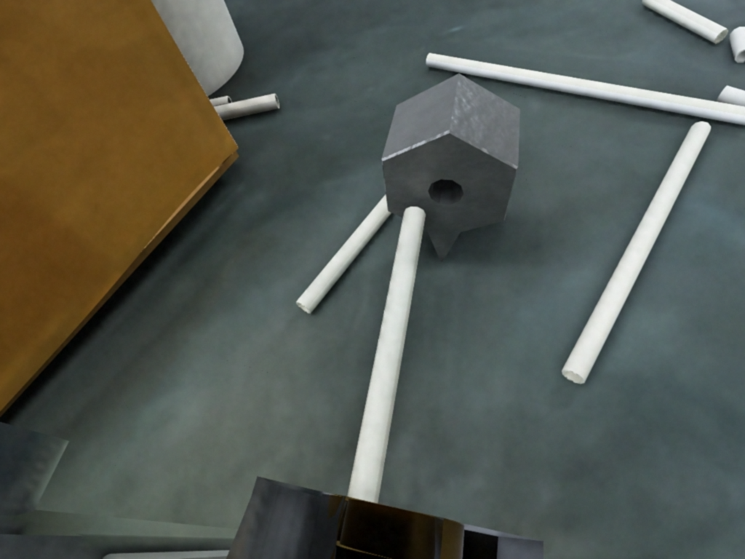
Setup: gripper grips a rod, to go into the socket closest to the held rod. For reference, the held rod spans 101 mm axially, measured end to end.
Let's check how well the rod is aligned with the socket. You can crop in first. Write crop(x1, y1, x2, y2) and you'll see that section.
crop(340, 160, 490, 310)
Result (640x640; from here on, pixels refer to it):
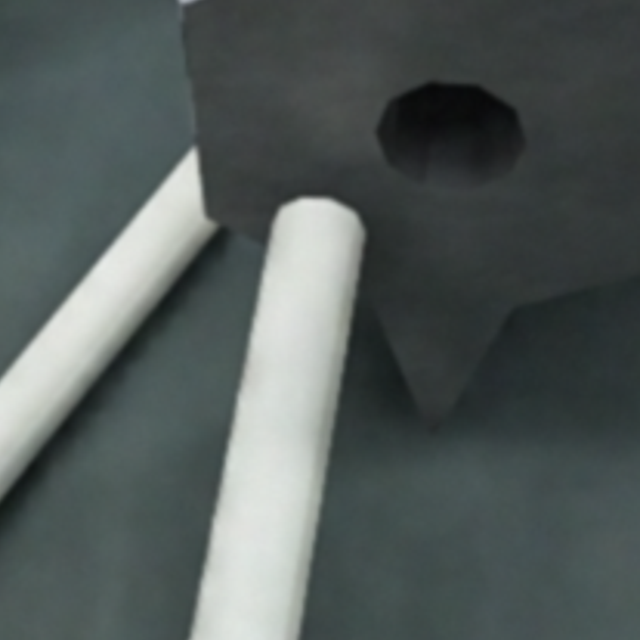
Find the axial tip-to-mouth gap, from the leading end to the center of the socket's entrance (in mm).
4.1
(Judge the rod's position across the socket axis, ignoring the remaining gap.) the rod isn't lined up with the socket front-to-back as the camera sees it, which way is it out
back, away from the camera
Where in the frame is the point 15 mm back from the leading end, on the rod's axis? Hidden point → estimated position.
(279, 444)
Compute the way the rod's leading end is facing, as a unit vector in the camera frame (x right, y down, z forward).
[0.19, -0.85, 0.49]
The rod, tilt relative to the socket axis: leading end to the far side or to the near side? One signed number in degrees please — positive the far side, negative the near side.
-1
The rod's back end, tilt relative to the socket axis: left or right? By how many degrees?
1° right
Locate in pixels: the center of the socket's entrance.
(450, 137)
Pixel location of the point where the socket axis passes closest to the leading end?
(441, 192)
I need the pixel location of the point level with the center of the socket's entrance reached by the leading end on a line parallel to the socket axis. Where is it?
(329, 176)
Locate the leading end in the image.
(318, 228)
